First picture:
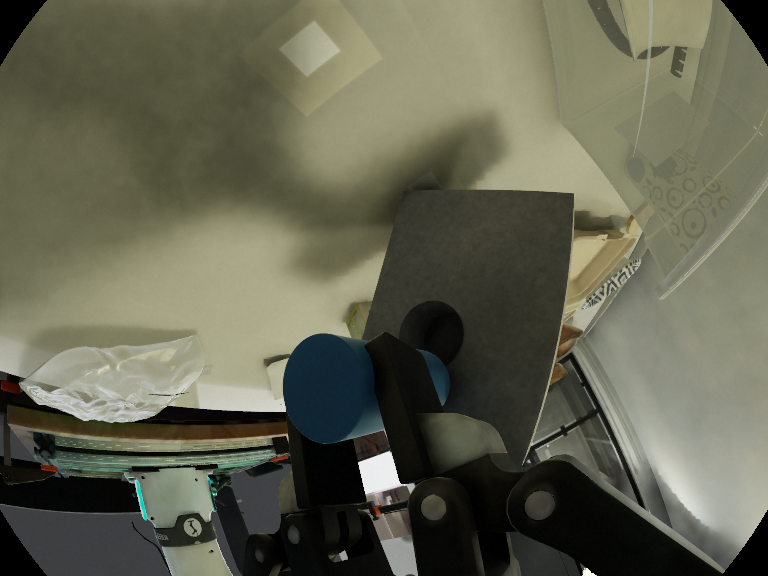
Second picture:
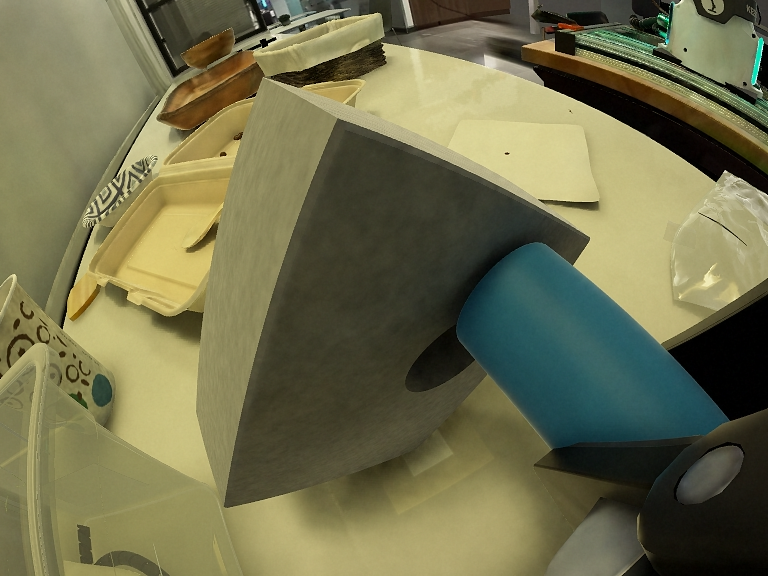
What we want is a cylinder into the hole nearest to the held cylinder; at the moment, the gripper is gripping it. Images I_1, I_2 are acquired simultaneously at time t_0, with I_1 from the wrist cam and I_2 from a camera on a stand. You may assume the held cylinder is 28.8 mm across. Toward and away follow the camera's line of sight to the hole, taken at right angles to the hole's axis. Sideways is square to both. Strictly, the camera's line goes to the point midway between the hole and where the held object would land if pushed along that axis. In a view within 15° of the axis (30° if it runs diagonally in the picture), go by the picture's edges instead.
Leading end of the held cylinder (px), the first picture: (417, 384)
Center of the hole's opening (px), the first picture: (429, 334)
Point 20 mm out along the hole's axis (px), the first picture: (407, 327)
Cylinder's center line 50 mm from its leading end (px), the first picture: (340, 388)
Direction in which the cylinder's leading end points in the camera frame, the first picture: [0.52, 0.24, 0.82]
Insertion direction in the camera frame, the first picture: [0.53, 0.27, 0.80]
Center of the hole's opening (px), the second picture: (455, 354)
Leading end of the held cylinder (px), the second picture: (506, 296)
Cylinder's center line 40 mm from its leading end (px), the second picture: (635, 430)
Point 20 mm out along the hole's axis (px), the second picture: (504, 414)
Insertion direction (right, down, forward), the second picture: [-0.49, -0.63, 0.60]
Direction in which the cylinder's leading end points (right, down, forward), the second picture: [-0.48, -0.61, 0.63]
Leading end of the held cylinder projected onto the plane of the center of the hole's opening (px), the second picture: (499, 289)
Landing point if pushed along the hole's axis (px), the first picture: (419, 384)
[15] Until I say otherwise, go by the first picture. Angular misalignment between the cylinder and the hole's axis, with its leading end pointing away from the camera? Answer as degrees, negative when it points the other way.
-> 1
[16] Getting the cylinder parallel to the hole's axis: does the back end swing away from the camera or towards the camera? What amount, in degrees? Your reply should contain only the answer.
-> Away, 1 degree
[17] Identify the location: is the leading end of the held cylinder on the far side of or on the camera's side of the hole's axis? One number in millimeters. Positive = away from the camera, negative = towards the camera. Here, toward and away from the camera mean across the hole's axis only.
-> 1.0
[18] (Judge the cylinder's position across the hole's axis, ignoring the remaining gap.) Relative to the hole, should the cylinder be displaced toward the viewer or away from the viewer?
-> Toward the viewer
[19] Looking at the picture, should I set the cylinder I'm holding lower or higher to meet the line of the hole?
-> higher
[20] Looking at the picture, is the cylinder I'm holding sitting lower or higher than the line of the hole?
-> lower
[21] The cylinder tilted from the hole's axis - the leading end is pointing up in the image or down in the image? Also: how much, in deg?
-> Up, 1 degree
